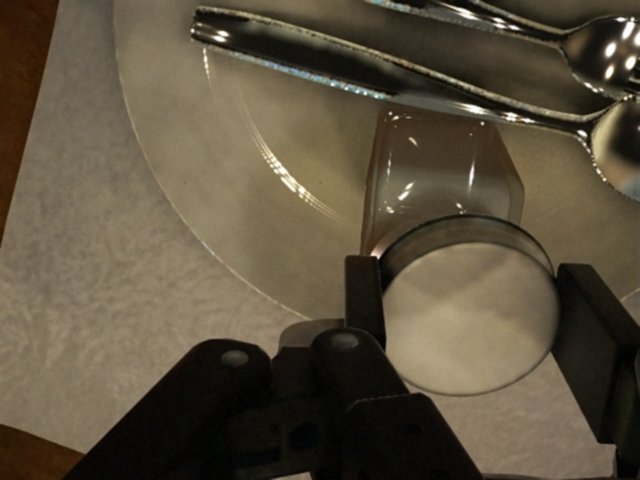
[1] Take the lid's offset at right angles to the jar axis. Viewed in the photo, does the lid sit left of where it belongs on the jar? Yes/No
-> No

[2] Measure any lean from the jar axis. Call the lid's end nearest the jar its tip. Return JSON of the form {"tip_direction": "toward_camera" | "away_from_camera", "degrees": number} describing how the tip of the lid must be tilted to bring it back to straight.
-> {"tip_direction": "away_from_camera", "degrees": 7}

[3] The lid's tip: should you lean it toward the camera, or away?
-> away

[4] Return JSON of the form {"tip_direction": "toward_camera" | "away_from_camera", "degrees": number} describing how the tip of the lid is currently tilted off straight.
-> {"tip_direction": "toward_camera", "degrees": 7}

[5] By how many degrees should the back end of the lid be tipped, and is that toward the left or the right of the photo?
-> 5°, toward the left.
